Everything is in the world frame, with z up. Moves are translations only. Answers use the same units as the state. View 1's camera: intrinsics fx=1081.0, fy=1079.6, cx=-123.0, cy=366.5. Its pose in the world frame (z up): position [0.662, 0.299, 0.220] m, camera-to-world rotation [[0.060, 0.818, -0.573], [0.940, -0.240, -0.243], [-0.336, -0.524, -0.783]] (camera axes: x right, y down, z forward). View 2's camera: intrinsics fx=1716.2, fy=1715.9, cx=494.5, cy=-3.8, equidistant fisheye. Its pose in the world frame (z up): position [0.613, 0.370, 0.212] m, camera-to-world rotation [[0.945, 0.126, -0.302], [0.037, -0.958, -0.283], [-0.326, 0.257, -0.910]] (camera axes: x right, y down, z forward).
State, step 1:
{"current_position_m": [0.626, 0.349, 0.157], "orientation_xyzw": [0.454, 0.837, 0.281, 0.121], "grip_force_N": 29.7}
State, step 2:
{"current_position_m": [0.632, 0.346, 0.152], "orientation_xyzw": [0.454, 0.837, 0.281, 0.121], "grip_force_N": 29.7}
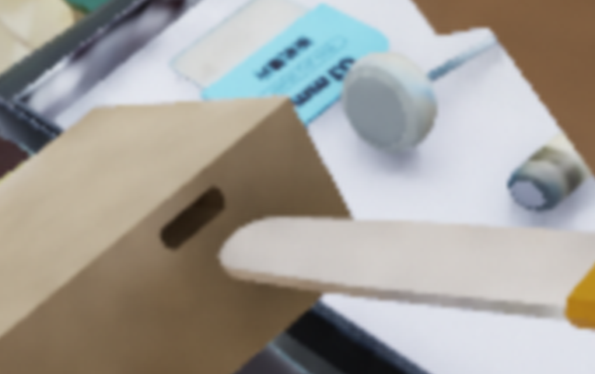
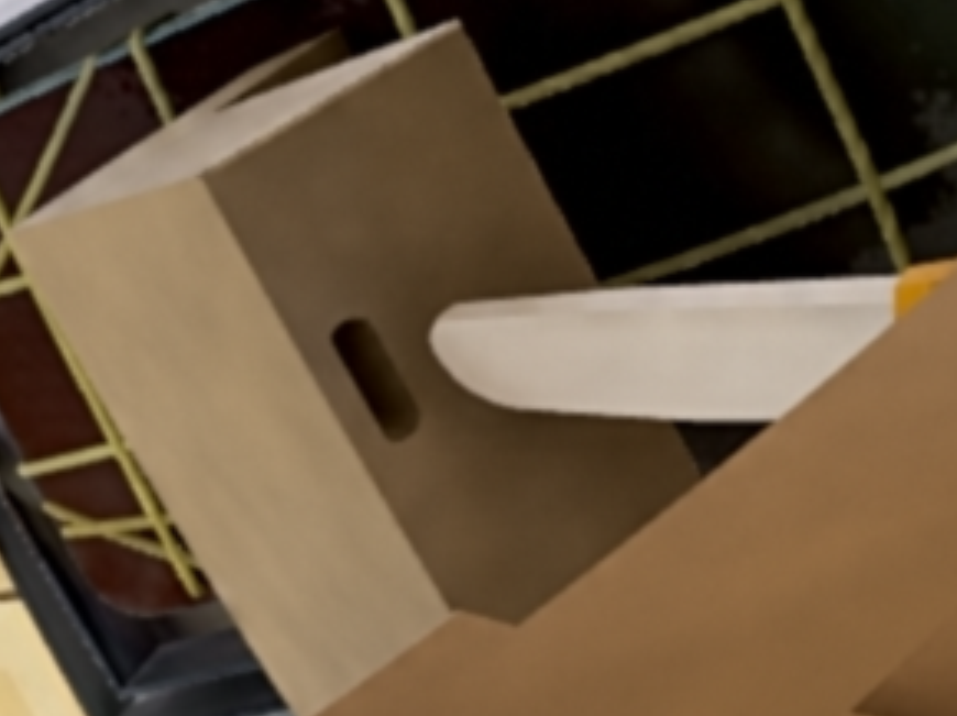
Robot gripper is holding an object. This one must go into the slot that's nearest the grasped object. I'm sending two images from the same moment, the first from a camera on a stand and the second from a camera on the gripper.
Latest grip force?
29.7 N
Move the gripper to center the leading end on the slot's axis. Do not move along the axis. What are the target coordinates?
[0.630, 0.345, 0.155]
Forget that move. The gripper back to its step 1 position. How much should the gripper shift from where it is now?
[-0.006, 0.003, 0.005]
